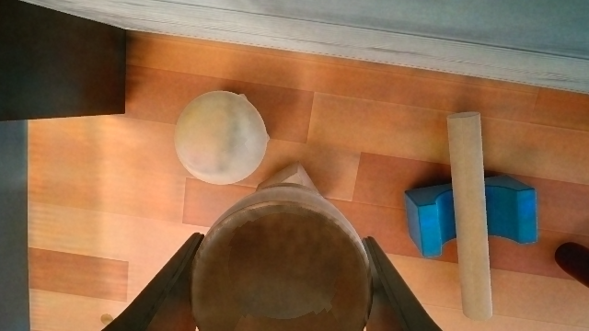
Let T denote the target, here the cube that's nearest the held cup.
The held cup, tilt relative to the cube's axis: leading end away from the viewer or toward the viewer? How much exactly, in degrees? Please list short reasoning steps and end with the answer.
Leading end at (286, 232)
50 mm back along its center line: (281, 281)
If it were straight, that would be at (277, 304)
The difference has a component of 23.1 px toward the viewer
At about 3.28 px/mm, that's 23.1 / 3.28 = 7.0 mm
Its back end leans asin(7.0 / 50) = 8° that way, so its leading end points away from the viewer
So: Away, 8°
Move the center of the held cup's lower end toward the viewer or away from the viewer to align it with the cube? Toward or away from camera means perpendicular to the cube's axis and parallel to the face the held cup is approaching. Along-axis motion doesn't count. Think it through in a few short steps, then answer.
Leading end at (286, 232), cube at (288, 209)
Gap along the axis ≈ 41.9 mm
Pushed straight on, it lands at (290, 200)
Its miss has a component of 9.9 px toward the viewer
Scale that way ≈ 1.85 px/mm
Offset = 9.9 / 1.85 = 5.4 mm
So: Away
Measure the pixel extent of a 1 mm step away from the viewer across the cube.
1.8
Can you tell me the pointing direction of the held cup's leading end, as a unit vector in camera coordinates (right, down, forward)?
[0.00, -0.09, 1.00]
